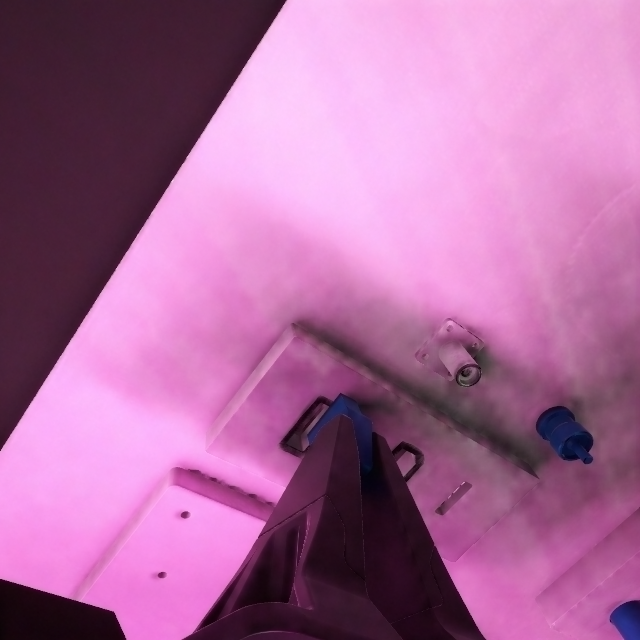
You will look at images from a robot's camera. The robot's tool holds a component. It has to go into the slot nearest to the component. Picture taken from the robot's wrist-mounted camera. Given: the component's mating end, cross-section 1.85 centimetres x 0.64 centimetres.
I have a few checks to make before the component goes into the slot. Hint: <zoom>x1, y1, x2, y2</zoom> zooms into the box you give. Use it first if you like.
<zoom>230, 300, 400, 470</zoom>
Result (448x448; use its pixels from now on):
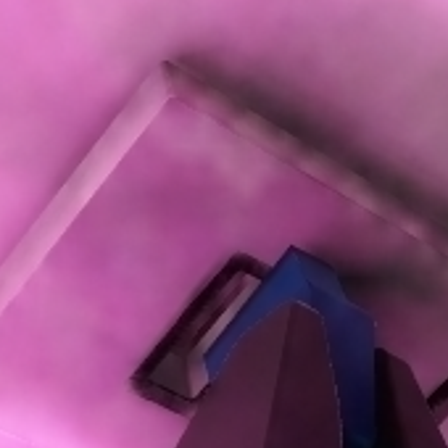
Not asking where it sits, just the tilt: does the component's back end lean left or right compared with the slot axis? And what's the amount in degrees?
Right, 1 degree
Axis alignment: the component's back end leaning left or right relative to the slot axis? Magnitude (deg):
Right, 1 degree
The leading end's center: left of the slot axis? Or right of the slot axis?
Right
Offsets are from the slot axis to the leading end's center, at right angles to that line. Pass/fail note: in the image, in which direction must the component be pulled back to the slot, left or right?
Left
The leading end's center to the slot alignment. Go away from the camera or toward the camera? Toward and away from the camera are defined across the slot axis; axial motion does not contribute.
Away
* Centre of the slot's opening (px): [215, 338]
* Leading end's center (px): [267, 311]
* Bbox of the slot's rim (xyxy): [144, 268, 287, 404]
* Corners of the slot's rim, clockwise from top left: [239, 268], [287, 294], [193, 404], [144, 380]
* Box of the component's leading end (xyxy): [202, 243, 333, 375]
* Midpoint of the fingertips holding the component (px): [311, 347]
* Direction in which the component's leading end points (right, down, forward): [-0.17, -0.42, 0.89]
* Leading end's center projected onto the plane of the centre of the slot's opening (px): [265, 305]
